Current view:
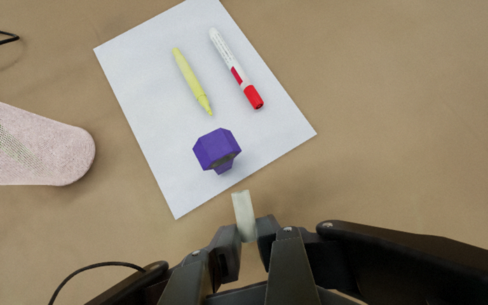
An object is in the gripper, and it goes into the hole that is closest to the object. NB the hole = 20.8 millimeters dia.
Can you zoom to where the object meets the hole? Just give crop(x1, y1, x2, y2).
crop(150, 110, 310, 270)
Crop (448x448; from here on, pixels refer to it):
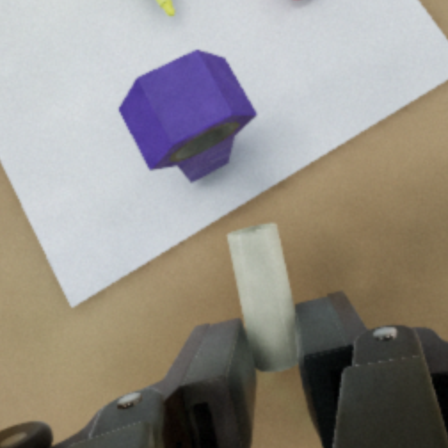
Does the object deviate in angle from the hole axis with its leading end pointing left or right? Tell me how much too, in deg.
17° right
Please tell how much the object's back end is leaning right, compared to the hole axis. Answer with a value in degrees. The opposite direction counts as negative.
-17
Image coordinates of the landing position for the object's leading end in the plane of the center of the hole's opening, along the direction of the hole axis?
x=204, y=141
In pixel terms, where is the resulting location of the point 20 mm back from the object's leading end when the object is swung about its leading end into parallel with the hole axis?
x=284, y=290
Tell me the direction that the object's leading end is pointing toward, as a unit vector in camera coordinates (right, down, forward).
[-0.21, -0.97, 0.12]
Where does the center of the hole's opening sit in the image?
x=205, y=142
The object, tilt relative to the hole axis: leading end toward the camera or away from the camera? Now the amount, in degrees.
6° toward
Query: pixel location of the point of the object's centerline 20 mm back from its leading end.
x=265, y=296
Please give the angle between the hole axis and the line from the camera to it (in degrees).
78
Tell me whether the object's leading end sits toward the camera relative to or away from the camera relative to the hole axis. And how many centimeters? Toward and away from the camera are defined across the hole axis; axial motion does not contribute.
Unclear from this view: probably between 0.90 cm toward and 0.30 cm away. I'd look again from closer, or from another side.
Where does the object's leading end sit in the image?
x=251, y=229
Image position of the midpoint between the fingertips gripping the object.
x=275, y=342
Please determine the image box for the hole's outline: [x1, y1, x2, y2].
[175, 125, 233, 158]
